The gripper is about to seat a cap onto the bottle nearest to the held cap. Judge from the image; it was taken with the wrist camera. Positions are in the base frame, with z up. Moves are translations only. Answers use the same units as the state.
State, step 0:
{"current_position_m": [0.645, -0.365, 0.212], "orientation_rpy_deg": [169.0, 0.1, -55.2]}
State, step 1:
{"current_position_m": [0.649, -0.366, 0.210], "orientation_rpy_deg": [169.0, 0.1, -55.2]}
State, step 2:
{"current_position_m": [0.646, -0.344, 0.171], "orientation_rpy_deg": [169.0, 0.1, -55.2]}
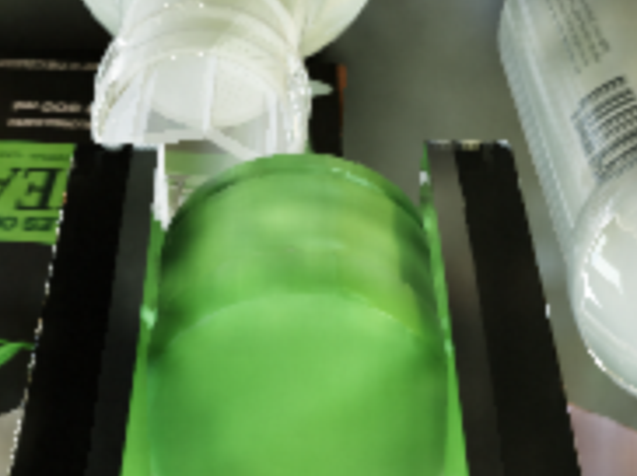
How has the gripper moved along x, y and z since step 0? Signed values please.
[0.001, 0.021, -0.041]
